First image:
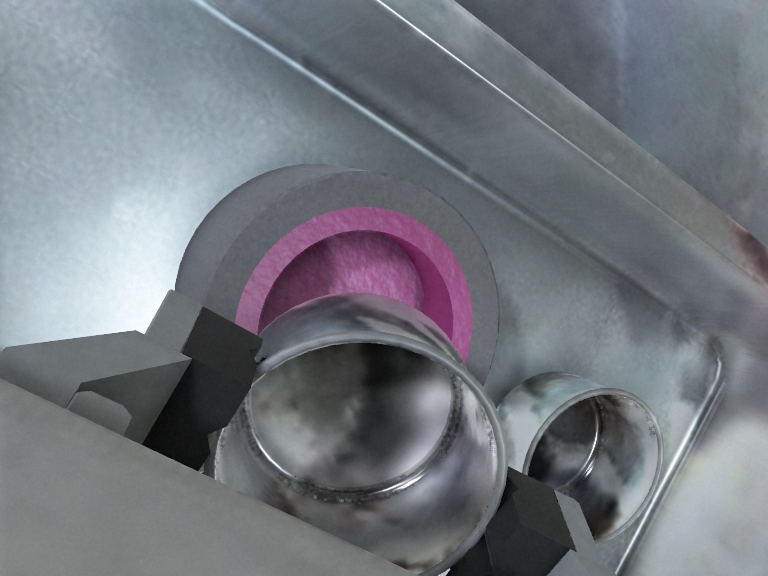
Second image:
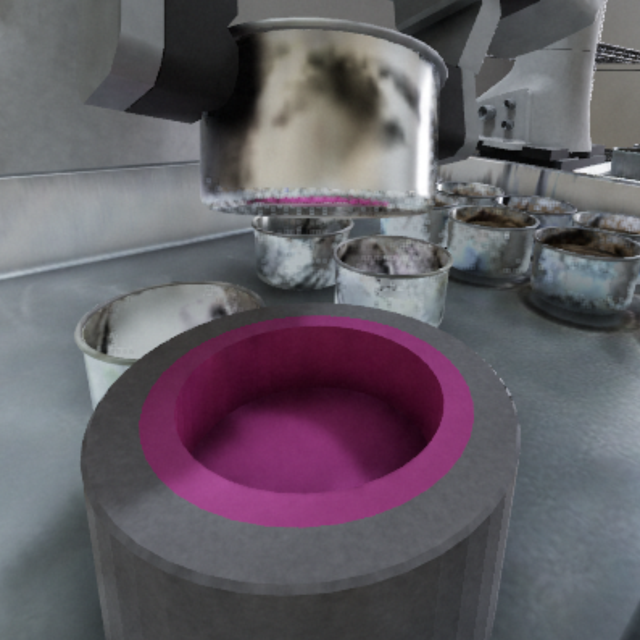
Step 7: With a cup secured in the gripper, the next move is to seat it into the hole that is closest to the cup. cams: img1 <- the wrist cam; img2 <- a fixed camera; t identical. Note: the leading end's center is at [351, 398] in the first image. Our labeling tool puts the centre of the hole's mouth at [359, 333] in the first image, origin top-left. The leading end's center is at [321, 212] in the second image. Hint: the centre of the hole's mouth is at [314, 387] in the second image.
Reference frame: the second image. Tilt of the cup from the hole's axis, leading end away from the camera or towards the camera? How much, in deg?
19° towards

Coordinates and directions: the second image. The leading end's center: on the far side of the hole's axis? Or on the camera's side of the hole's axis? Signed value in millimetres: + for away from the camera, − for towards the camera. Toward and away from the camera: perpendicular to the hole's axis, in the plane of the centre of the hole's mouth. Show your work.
The second image: leading end at [321, 212], hole at [314, 387]
The first image: leading end at [351, 398], hole at [359, 333]
Let g be the gap along the axis, d the offset away from the second image's camera, and s the offset to the right in the second image
s ≈ 0.7 mm
In the second image it looks 28.3 mm out along the axis: 0.82 g + 0.57 d = 28.3
In the first image it looks 9.8 mm across the axis (down is positive): 0.86 d - 0.5 s = 9.8
Solving: g = 26.3 mm, d = 11.8 mm
Answer: +11.8
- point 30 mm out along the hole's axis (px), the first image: [421, 375]
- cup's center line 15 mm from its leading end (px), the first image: [355, 443]
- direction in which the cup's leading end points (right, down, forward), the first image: [-0.08, -0.32, 0.95]
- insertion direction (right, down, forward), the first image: [-0.37, -0.18, 0.91]
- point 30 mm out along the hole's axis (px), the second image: [316, 209]
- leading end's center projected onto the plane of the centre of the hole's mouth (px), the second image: [318, 349]
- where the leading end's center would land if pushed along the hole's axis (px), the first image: [307, 357]

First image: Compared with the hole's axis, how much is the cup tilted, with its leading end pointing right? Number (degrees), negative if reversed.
+17

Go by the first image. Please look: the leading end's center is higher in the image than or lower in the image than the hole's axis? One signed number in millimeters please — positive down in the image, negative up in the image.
+3.8
